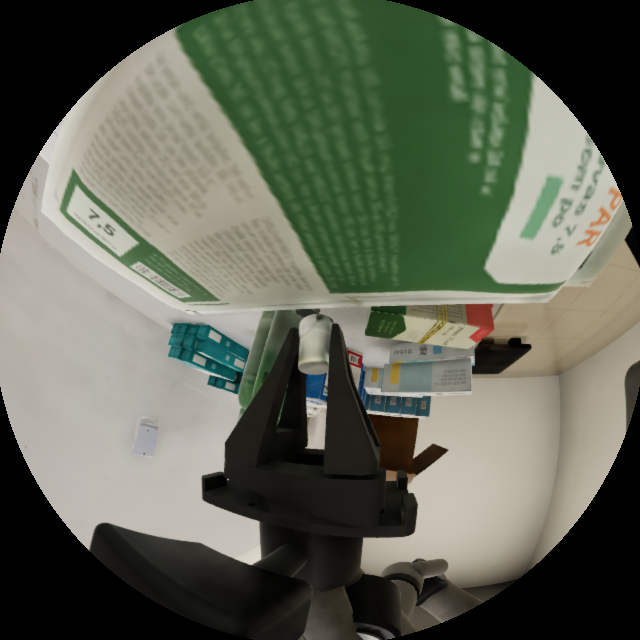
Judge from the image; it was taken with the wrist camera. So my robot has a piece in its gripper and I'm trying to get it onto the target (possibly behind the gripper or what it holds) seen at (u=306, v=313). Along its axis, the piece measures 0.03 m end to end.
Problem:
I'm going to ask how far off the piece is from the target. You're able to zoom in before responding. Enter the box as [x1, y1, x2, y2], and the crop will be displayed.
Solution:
[250, 270, 370, 390]
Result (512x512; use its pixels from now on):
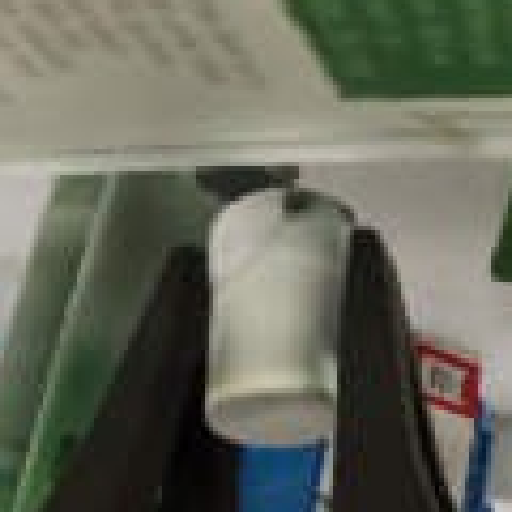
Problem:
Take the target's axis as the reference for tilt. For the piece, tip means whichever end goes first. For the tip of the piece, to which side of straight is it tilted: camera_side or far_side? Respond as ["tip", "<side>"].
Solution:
["tip", "far_side"]
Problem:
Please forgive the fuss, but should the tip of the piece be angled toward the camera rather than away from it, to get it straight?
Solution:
Yes
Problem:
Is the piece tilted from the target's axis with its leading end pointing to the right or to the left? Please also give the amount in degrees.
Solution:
6° left
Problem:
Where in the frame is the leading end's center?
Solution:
(285,231)
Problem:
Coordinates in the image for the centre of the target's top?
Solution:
(239,184)
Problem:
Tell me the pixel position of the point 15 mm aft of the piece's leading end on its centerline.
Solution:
(279,322)
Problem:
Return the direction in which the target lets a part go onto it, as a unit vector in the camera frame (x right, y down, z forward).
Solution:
[0.19, -0.89, 0.42]
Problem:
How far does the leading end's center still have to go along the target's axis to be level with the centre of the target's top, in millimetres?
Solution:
6.0 mm
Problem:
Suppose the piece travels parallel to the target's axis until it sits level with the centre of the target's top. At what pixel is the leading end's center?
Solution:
(293,193)
